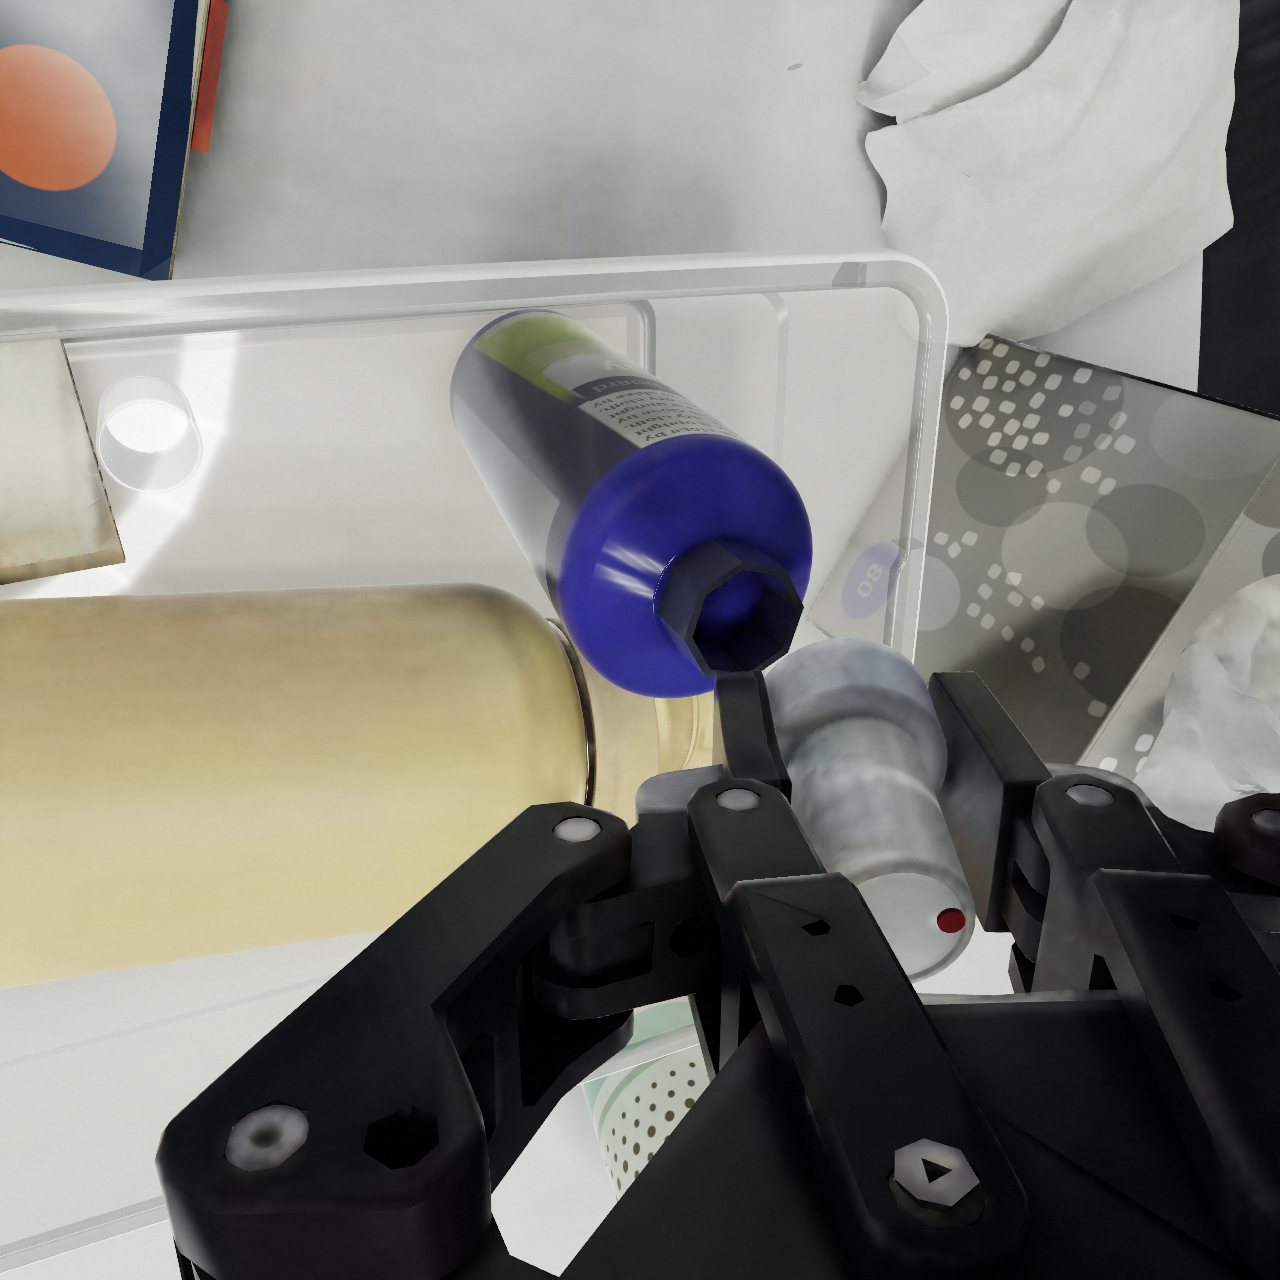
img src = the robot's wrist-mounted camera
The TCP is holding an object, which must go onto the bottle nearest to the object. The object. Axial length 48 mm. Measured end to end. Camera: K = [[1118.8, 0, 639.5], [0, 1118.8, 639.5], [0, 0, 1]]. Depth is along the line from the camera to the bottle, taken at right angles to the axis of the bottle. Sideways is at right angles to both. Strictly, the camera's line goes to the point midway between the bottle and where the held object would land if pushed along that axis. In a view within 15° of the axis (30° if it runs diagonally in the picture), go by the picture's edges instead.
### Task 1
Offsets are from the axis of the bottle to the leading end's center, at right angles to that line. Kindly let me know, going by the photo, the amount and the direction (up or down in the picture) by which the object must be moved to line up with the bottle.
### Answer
Up, 1.7 mm
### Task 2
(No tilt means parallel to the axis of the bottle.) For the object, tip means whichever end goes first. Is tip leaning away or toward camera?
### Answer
away
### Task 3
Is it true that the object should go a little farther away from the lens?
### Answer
No
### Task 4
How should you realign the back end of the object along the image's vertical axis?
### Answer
Tilt it up
